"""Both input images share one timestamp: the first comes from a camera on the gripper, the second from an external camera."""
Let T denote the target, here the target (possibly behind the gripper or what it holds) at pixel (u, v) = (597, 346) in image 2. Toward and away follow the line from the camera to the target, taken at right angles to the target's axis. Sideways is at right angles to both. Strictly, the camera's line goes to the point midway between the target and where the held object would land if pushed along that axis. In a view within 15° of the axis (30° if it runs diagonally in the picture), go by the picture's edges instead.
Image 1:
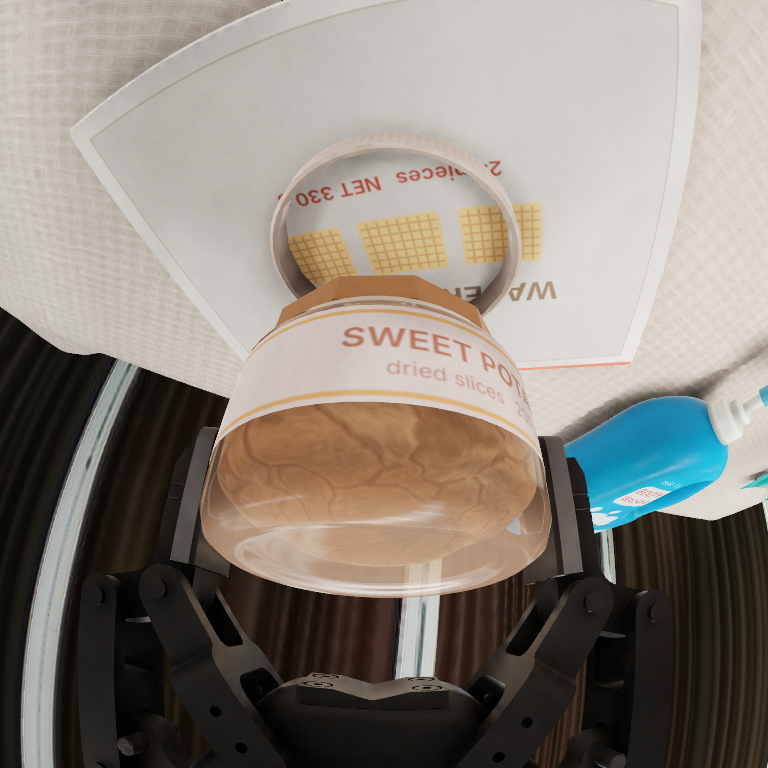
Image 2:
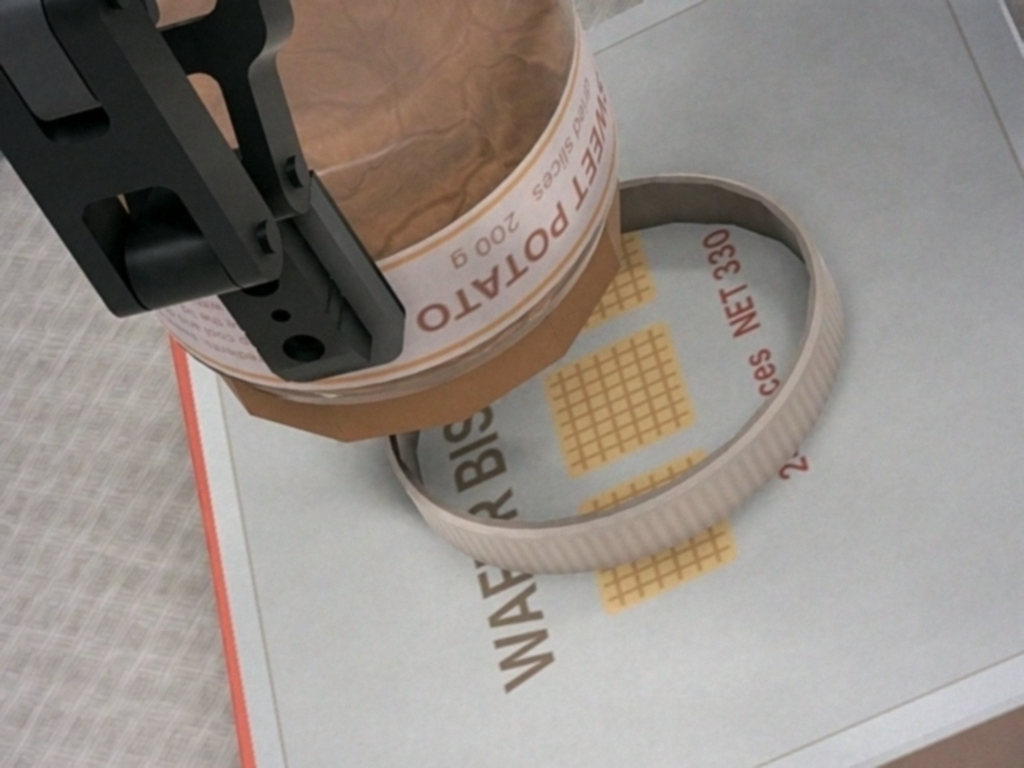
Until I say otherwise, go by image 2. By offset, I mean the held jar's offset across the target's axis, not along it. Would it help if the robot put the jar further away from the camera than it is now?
No

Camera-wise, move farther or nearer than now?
Nearer

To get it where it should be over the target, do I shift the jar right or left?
right

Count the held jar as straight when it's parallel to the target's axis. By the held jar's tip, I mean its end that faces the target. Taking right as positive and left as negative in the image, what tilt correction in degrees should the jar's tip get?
5°

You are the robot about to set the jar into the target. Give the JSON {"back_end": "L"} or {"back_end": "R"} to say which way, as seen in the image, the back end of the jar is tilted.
{"back_end": "R"}

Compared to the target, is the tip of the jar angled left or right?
Left.

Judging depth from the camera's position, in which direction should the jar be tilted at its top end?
Away from the camera's position

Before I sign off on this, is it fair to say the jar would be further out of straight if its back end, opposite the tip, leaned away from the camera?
No

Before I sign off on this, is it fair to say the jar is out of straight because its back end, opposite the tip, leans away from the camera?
No
